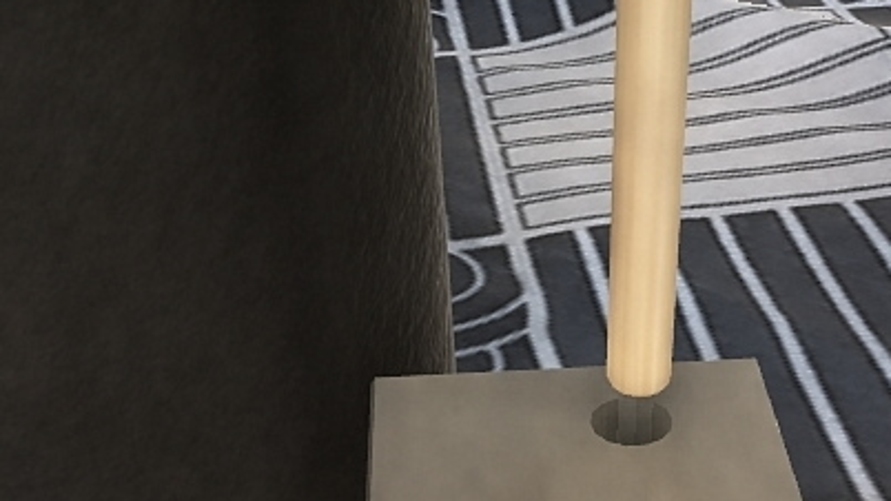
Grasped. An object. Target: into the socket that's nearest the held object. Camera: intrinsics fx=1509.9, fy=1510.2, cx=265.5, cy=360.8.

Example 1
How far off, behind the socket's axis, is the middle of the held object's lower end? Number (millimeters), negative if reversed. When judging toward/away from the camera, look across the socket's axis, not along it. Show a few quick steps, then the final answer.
Leading end at (638, 381), socket at (631, 421)
Gap along the axis ≈ 2.4 mm
Pushed straight in, it lands at (637, 406)
Its miss has a component of 14.8 px away from the viewer
Scale that way ≈ 7.49 px/mm
Offset = 14.8 / 7.49 = 2.0 mm
So: 2.0

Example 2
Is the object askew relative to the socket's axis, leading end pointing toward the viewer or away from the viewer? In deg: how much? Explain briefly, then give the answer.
Leading end at (638, 381)
20 mm back along its center line: (647, 157)
If it were straight, that would be at (642, 153)
The difference has a component of 3.6 px toward the viewer
At about 6.41 px/mm, that's 3.6 / 6.41 = 0.6 mm
Its rear end leans asin(0.6 / 20) = 2° that way, so its leading end points away from the viewer
So: 2 degrees away

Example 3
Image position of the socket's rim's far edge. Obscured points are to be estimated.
(631, 397)

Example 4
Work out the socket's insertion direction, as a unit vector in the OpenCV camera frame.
[0.12, 0.82, 0.55]

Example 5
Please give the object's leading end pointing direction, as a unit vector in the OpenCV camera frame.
[0.11, 0.81, 0.58]

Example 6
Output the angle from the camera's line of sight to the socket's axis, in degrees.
53
